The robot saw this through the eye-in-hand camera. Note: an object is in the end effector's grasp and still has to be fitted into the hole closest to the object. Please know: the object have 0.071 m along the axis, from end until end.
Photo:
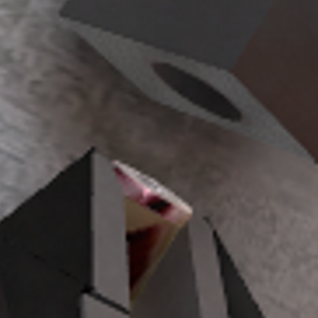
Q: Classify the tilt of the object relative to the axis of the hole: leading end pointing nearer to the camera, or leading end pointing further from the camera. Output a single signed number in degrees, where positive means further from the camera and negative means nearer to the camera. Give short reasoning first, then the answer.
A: If it were straight, the object would be seen about 83° from end-on
It's seen about 95° from end-on
Its rear end leans 95 - 83 = 12° further from the camera, so its leading end points nearer to the camera
Final answer: -12
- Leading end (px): (151, 183)
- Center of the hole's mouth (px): (196, 91)
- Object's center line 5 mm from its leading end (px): (136, 207)
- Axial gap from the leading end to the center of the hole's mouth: 19.0 mm
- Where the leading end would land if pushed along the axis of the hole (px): (206, 93)
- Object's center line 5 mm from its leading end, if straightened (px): (136, 207)
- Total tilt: 11 degrees
